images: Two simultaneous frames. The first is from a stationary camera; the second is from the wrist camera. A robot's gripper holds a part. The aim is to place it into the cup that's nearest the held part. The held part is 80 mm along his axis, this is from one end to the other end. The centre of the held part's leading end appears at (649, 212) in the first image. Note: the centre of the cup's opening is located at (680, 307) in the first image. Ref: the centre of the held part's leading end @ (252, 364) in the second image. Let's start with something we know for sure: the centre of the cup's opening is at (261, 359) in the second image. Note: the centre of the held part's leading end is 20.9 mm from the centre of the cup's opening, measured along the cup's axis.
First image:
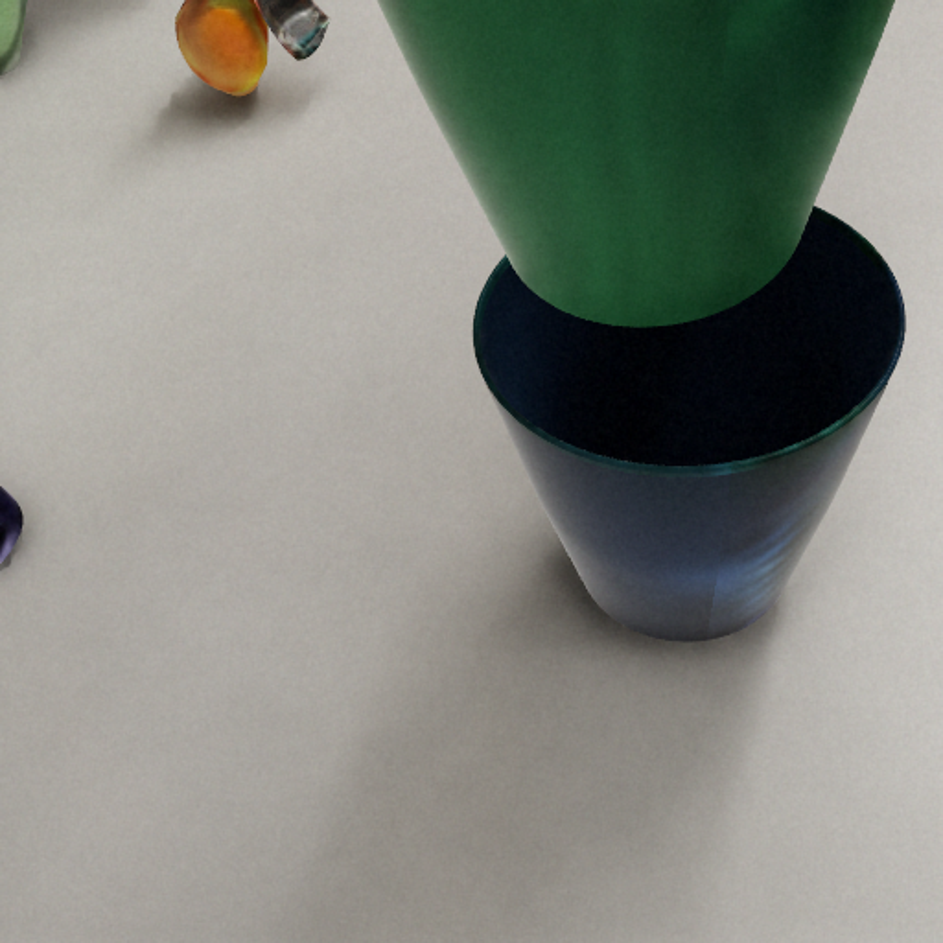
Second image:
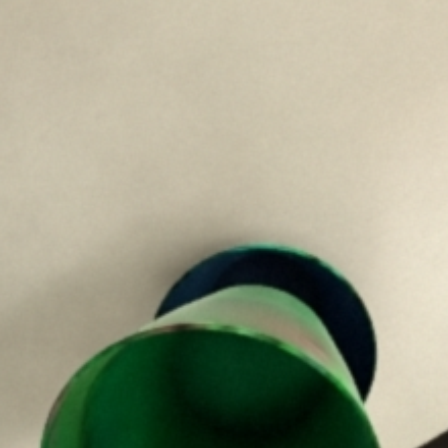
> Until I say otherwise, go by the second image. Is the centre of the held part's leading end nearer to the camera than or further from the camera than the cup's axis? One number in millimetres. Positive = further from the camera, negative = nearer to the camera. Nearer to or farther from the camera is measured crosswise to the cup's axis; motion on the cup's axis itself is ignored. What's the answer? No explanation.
-4.8
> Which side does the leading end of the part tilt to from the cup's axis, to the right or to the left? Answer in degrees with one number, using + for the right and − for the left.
5
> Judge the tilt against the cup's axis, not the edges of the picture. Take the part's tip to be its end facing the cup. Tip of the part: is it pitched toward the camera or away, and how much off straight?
Toward, 4°
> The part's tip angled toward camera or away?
toward
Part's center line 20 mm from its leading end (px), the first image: (645, 118)
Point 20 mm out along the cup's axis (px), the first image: (681, 220)
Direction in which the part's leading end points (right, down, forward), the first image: [0.17, 0.53, 0.83]
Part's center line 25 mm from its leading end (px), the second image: (242, 395)
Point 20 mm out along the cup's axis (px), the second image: (260, 377)
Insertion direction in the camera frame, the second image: [0.07, -0.32, 0.95]
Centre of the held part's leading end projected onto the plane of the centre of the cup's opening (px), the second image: (253, 346)
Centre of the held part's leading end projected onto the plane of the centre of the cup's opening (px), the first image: (651, 303)
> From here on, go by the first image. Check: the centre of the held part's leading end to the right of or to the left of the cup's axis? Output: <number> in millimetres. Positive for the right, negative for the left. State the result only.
-5.4
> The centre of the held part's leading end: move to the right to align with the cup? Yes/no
Yes
